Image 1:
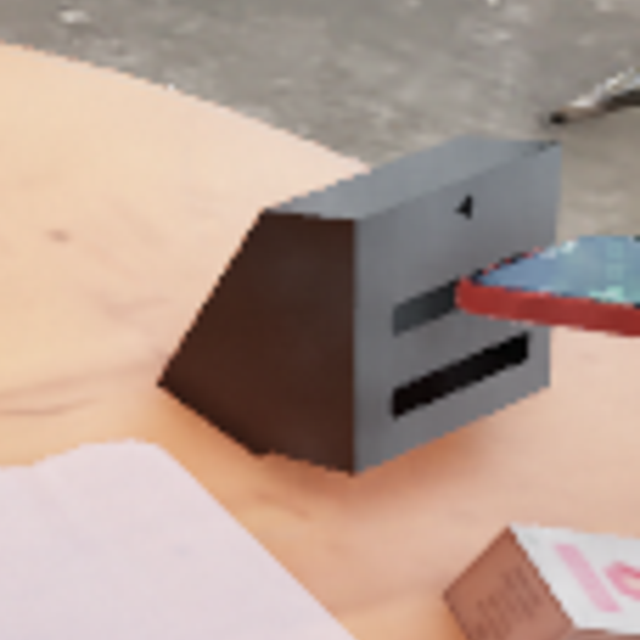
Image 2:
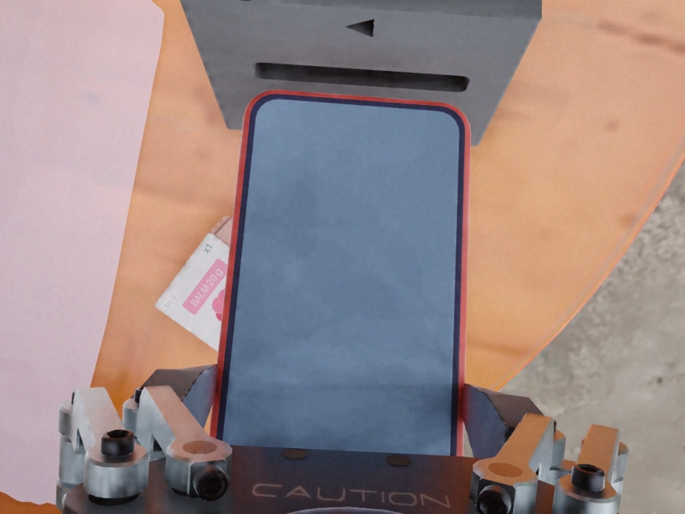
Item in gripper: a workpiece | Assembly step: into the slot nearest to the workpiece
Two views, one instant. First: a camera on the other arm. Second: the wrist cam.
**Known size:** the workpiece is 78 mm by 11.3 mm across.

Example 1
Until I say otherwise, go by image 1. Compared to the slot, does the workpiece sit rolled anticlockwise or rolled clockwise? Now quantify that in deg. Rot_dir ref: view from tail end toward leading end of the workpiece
clockwise, 1°

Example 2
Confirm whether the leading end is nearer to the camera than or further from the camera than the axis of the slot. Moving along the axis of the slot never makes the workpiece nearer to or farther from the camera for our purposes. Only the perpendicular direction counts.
nearer

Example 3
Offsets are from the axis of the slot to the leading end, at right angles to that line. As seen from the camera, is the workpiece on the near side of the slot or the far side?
near
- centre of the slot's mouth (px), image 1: (464, 292)
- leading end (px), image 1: (513, 270)
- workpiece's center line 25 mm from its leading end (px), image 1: (602, 281)
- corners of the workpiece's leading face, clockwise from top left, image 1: (452, 280), (572, 234), (571, 261), (451, 307)
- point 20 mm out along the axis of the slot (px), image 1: (530, 301)
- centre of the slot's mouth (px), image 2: (360, 77)
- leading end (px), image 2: (358, 100)
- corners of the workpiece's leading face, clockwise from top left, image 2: (262, 86), (456, 100), (451, 113), (264, 99)
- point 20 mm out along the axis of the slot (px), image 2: (357, 127)
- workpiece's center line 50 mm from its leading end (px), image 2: (349, 238)
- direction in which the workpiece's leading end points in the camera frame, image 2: [0.07, -0.97, 0.24]
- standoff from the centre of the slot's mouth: 14.5 mm
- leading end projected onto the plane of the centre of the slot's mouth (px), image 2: (361, 62)
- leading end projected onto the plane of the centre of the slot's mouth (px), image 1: (465, 264)

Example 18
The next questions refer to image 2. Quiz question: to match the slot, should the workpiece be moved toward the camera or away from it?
Away from it

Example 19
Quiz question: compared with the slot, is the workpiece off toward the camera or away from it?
Toward it
